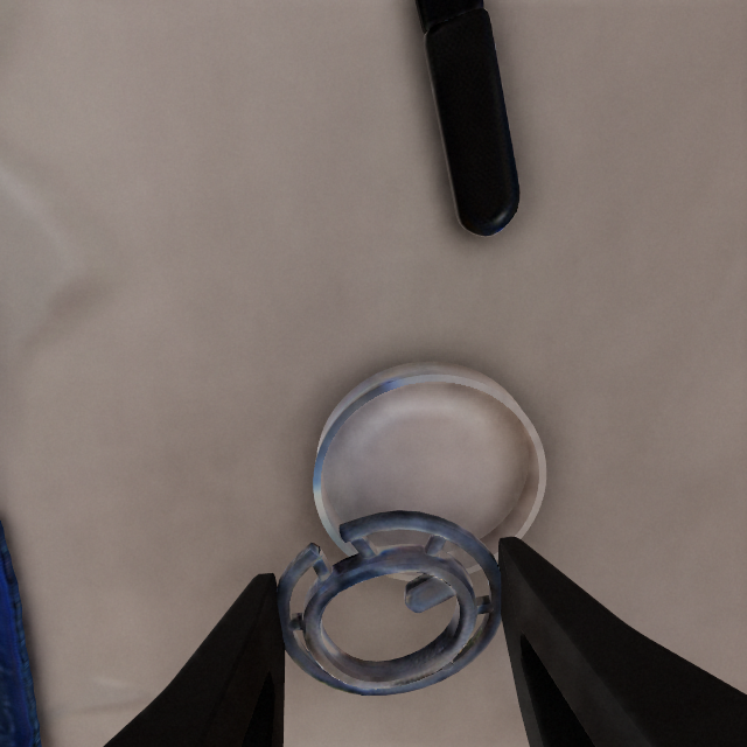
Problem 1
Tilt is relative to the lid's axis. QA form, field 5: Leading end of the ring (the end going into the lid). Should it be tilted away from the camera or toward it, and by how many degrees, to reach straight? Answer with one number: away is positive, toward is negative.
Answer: 6.5°
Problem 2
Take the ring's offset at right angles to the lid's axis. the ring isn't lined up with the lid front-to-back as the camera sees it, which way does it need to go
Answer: forward, toward the camera
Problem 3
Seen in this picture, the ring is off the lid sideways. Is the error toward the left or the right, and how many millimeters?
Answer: Toward the left, 11.6 mm
